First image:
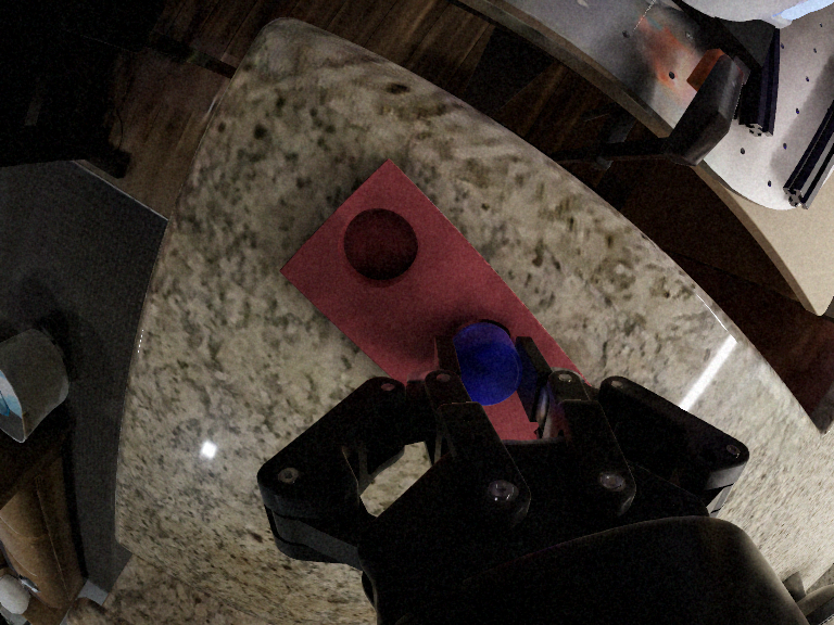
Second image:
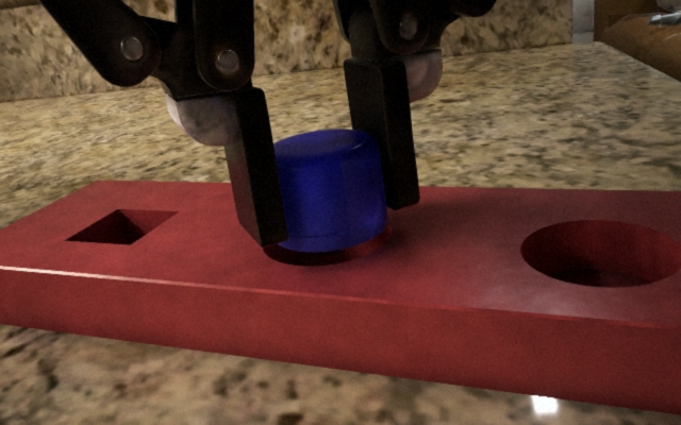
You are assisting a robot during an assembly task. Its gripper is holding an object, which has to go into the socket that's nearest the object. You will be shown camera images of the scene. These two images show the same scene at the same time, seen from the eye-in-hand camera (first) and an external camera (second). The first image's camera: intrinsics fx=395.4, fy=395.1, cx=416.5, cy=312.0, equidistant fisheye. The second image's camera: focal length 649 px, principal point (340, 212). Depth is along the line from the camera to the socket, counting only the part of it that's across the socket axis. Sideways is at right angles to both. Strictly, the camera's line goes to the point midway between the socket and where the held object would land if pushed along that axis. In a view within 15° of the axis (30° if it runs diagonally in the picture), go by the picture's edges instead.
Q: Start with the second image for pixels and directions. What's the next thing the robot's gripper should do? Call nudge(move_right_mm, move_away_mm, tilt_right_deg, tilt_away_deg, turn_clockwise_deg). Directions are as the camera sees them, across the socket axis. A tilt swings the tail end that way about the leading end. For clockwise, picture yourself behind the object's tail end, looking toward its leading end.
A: nudge(-1.3, 1.3, 1, 0, 0)
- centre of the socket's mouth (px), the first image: (480, 354)
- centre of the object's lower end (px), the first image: (480, 353)
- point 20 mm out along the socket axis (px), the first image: (487, 373)
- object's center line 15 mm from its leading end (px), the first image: (485, 368)
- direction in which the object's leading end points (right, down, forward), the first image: [-0.01, -0.33, 0.94]
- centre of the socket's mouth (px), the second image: (326, 236)
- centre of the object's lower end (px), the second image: (330, 227)
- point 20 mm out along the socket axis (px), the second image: (317, 165)
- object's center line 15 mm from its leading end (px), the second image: (322, 173)
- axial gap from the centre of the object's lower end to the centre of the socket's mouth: 3.0 mm
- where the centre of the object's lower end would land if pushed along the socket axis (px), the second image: (331, 237)
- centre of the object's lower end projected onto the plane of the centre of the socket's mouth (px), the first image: (479, 350)
